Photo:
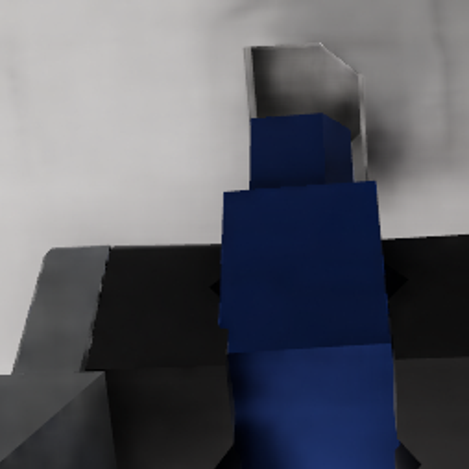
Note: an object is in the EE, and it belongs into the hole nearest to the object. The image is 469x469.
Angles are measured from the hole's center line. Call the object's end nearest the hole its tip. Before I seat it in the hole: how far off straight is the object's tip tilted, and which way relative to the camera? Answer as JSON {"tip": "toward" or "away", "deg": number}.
{"tip": "toward", "deg": 12}
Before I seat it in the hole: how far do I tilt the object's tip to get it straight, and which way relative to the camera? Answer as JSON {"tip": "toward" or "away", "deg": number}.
{"tip": "away", "deg": 12}
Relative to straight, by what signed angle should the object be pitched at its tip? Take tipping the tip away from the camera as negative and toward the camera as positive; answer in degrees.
-12°
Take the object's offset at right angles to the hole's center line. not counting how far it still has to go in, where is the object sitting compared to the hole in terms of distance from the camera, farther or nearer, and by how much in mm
farther, 2.1 mm
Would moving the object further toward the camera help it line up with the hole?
Yes
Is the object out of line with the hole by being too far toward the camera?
No
